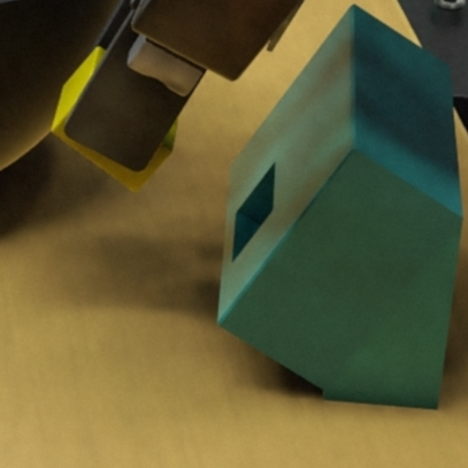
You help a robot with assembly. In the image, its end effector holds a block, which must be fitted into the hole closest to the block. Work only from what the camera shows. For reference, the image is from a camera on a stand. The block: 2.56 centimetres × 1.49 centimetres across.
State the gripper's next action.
Swing the block's back end 4 deg toward the bottom of the picture, pivoting on its leading end. Roll it 3 deg anticlockwise, as seen from its back end. Move the block 7.8 mm toward the viewer. Then push it straight in.
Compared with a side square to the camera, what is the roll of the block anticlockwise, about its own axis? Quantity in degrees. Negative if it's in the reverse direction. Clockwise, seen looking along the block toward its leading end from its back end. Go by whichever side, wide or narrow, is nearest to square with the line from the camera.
-25
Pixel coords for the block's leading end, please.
(159, 149)
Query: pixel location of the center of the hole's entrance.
(253, 211)
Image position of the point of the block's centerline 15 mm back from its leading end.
(110, 113)
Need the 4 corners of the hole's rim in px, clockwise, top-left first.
(275, 160), (273, 210), (231, 264), (235, 212)
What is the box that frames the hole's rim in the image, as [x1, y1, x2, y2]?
[231, 160, 275, 264]
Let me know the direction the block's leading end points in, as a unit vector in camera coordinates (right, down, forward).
[0.78, 0.57, 0.26]
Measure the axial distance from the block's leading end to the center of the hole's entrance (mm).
26.7
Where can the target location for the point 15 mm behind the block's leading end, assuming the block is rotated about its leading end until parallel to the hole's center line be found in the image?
(107, 117)
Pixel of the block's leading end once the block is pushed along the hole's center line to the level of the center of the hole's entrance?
(249, 205)
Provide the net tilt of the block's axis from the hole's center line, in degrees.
4
